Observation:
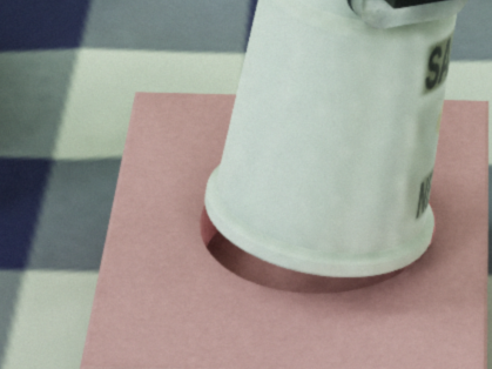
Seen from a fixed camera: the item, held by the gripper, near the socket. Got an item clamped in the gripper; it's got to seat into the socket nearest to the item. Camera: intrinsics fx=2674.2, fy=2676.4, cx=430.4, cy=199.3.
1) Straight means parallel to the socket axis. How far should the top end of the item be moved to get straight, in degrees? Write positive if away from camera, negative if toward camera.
-5.9°

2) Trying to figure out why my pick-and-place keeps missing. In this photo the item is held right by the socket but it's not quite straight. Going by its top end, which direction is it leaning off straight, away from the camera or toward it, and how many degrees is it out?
Away from the camera, 5.9°

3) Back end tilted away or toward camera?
away

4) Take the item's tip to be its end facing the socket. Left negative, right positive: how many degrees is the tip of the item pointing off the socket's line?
-9.7°

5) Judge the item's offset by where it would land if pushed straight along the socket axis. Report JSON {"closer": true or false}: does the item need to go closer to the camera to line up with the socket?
{"closer": false}

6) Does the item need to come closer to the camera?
No.
